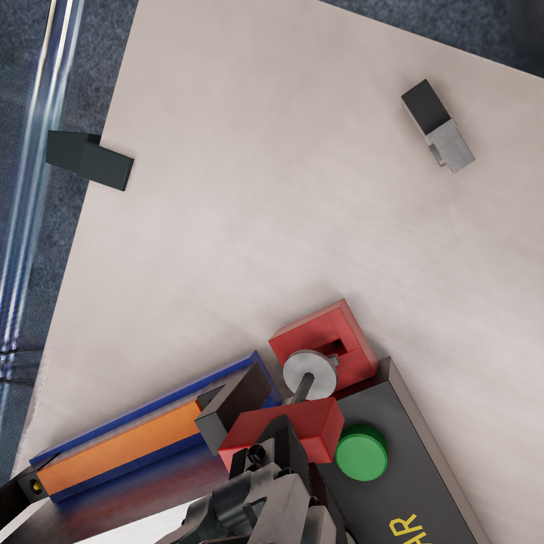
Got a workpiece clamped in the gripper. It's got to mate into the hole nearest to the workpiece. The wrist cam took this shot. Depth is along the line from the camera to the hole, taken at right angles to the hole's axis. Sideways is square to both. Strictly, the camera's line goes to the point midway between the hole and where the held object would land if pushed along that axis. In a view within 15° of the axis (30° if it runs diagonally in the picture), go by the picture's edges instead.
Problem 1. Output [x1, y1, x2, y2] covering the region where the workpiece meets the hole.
[260, 300, 410, 450]
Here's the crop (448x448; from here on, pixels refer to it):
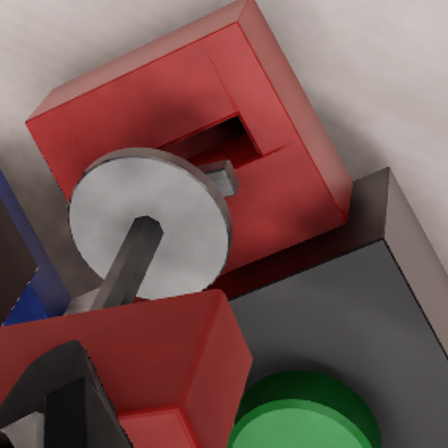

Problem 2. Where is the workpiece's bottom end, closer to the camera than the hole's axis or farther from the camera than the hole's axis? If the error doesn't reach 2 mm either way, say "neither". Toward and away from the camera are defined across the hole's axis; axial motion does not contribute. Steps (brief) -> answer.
Leading end at (170, 180), hole at (178, 166)
Gap along the axis ≈ 6.2 mm
Pushed straight in, it lands at (177, 166)
Its miss has a component of 0.9 px farther from the camera
Scale that way ≈ 5.49 px/mm
Offset = 0.9 / 5.49 = 0.2 mm
Final answer: neither

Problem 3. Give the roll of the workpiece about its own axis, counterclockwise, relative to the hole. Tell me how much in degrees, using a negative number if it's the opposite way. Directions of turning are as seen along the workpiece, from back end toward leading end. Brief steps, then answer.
Across its leading end, its midline runs from (107, 194) to (236, 166)
Matched to the hole, that would run from (112, 202) to (231, 157)
So it's rolled about 8° clockwise
Final answer: -8

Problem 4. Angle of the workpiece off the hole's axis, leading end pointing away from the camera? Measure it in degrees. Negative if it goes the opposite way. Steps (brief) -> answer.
If it were straight, the workpiece would be seen about 24° from end-on
It's seen about 34° from end-on
Its back end leans 34 - 24 = 10° farther from the camera, so its leading end points closer to the camera
Final answer: -10

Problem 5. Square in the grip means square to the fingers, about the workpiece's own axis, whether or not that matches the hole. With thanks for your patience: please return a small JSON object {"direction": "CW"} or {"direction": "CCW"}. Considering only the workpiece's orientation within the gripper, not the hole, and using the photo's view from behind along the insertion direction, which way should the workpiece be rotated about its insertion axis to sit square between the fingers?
{"direction": "CCW"}

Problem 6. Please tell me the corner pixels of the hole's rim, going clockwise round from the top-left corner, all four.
(99, 176), (237, 114), (259, 155), (120, 216)

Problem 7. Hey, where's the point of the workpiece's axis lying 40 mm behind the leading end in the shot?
(100, 328)

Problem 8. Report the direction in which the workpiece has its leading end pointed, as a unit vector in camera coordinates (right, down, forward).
[0.33, -0.35, 0.88]

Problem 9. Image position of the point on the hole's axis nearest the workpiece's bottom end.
(171, 179)
